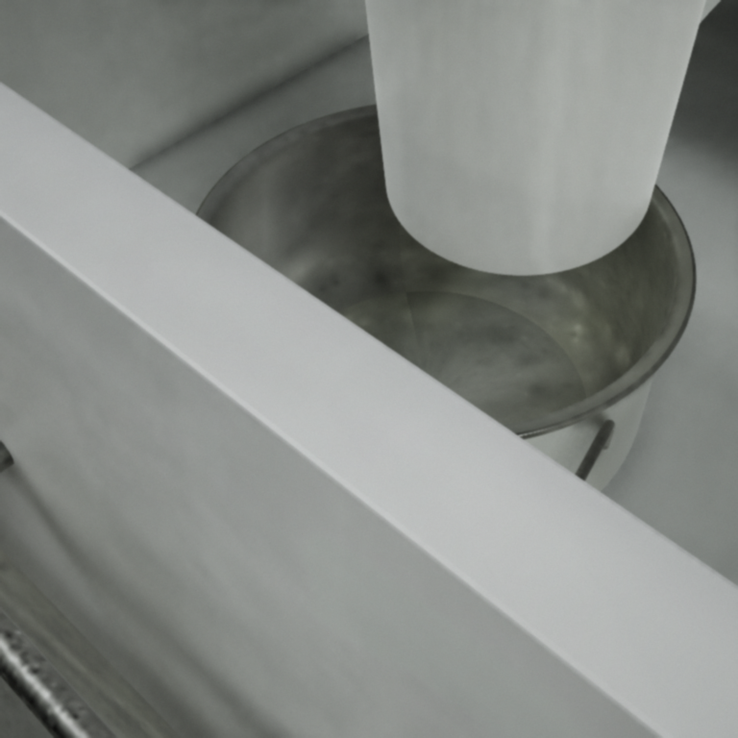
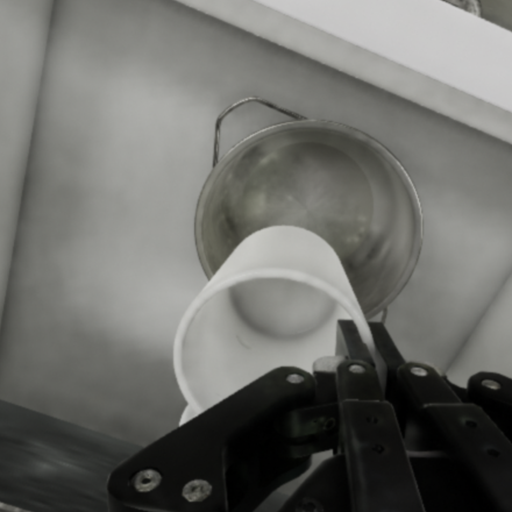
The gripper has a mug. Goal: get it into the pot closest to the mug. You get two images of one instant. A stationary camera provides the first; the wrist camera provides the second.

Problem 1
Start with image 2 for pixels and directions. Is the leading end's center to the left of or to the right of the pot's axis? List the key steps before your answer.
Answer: Leading end at (284, 283), pot at (306, 238)
Gap along the axis ≈ 5.1 mm
Pushed straight in, it lands at (284, 279)
Its miss has a component of 19.5 px left
Scale that way ≈ 1.85 px/mm
Offset = 19.5 / 1.85 = 10.5 mm
=> left

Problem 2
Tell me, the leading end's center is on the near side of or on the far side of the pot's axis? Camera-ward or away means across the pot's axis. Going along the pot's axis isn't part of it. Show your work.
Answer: Image 2: leading end at (284, 283), pot at (306, 238)
Image 1: leading end at (517, 179), pot at (437, 244)
Let g be the gap along the axis, d the offset away from image 2's camera, and s the offset to the right in image 2
s ≈ -10.5 mm
In image 2 it looks 24.3 mm out along the axis: 0.33 g + 0.94 d + 0.07 s = 24.3
In image 1 it looks 16.5 mm out along the axis: 0.75 g + 0.61 d + 0.24 s = 16.5
Solving: g = 5.2 mm, d = 24.8 mm
=> far side

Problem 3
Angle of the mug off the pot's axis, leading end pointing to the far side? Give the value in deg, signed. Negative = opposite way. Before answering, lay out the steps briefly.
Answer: Leading end at (284, 283)
50 mm back along its center line: (278, 324)
If it were straight, that would be at (278, 334)
The difference has a component of 9.6 px to the near side
At about 2.02 px/mm, that's 9.6 / 2.02 = 4.8 mm
Its tail end leans asin(4.8 / 50) = 6° that way, so its leading end points to the far side
=> 6
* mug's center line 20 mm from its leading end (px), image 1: (522, 114)
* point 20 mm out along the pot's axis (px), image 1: (440, 176)
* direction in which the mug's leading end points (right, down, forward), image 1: [0.05, 0.61, 0.79]
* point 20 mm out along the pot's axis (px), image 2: (306, 252)
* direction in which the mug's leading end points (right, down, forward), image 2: [0.05, -0.27, 0.96]
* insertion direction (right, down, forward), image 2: [0.05, -0.36, 0.93]
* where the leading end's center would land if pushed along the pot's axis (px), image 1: (515, 195)

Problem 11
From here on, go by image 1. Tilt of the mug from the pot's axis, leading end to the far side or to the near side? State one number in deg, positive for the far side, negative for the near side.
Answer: 5

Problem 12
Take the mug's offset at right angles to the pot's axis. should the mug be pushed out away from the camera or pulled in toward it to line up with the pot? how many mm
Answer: pulled in toward the camera, 20.1 mm

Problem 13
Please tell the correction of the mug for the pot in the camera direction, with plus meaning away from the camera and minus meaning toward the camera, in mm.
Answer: -20.1 mm
